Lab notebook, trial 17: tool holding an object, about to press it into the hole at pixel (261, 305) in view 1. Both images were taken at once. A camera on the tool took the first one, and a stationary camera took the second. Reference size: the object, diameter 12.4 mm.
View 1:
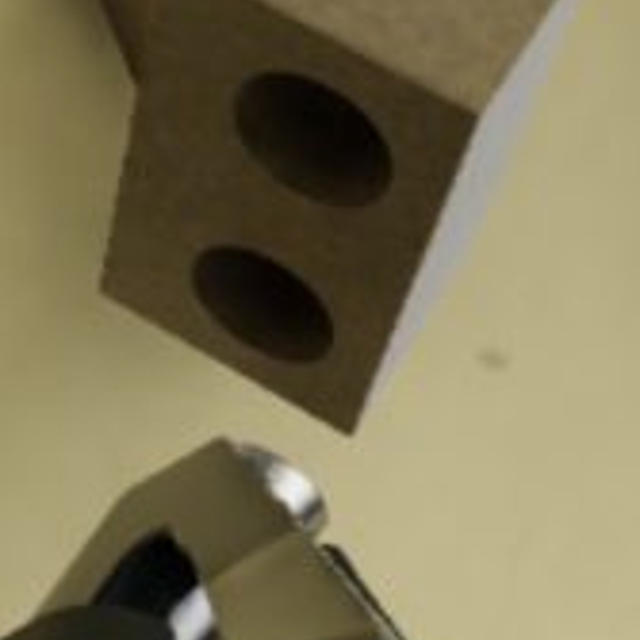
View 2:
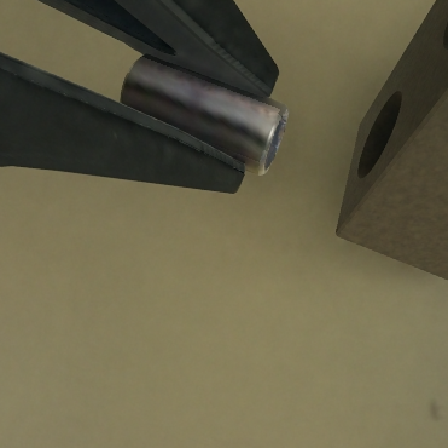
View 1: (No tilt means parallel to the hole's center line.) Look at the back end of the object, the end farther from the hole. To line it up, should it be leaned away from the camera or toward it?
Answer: Toward it

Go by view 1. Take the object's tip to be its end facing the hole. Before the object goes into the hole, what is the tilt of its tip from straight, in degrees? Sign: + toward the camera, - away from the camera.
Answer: +8°

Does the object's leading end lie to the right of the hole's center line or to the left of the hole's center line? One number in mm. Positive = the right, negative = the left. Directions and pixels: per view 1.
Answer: 11.4

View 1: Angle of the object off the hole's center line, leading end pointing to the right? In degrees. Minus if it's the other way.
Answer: 4
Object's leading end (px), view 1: (280, 482)
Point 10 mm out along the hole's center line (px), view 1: (215, 373)
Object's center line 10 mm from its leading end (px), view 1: (221, 558)
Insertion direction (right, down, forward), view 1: [0.52, -0.64, 0.57]
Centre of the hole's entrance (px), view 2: (378, 135)
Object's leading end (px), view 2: (276, 141)
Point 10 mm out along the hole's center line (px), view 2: (328, 114)
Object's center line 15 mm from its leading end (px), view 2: (192, 109)
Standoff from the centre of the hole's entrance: 17.1 mm
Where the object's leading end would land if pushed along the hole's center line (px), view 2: (370, 180)
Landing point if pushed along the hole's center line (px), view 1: (357, 359)

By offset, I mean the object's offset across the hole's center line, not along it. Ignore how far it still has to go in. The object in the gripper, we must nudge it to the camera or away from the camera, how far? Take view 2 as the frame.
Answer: Away from the camera, 8.6 mm.

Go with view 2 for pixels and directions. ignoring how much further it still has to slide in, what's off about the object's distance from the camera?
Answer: it's too close
